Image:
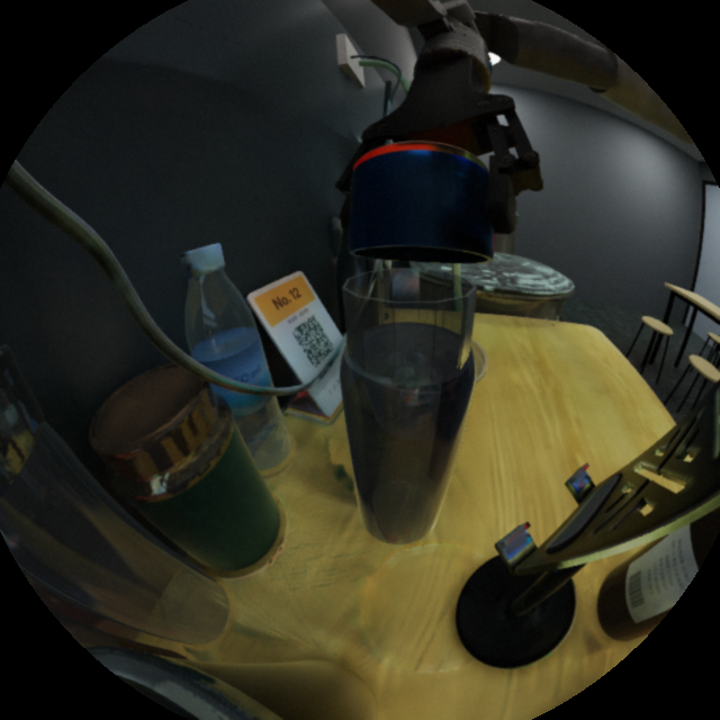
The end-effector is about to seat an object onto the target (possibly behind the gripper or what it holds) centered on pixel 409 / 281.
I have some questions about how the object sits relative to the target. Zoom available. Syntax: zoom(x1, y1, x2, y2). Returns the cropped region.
zoom(310, 120, 570, 380)
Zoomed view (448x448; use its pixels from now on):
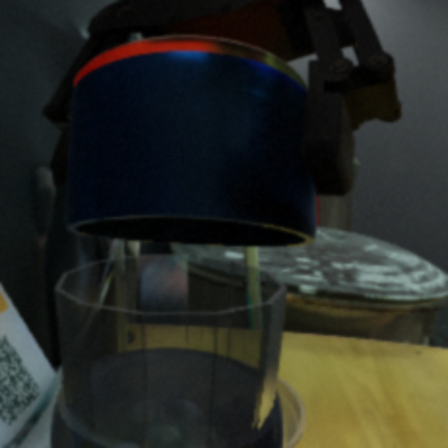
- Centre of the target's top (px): [170, 277]
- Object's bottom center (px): [190, 234]
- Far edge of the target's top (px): [172, 254]
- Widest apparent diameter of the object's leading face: 249 px
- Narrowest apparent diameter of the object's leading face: 28 px
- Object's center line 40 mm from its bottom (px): [190, 89]
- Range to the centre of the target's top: 11.8 cm
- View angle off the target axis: 75.3°
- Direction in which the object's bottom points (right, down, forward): [-0.02, 0.96, 0.27]
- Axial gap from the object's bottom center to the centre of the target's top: 9.8 mm
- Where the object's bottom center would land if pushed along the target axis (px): [190, 270]

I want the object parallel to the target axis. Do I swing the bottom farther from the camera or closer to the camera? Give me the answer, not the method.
Farther

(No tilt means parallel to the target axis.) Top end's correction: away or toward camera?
toward

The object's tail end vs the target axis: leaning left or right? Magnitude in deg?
Right, 1.8°

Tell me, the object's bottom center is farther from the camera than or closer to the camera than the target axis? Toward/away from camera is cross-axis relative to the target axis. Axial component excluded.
Farther

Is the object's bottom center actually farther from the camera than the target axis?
Yes
